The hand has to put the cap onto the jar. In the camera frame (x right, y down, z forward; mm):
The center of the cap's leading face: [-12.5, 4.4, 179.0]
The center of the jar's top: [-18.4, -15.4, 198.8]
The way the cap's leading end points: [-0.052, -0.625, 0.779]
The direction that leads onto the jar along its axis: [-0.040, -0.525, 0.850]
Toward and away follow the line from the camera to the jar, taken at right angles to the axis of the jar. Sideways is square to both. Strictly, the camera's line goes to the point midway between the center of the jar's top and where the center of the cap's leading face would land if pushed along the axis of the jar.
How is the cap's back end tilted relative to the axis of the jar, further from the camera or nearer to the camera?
further
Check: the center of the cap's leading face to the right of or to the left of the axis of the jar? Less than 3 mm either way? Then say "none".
right
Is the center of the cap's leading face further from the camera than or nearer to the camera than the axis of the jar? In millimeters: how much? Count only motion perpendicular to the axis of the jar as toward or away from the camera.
further, 6.1 mm
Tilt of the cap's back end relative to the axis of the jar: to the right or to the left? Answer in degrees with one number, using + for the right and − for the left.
1
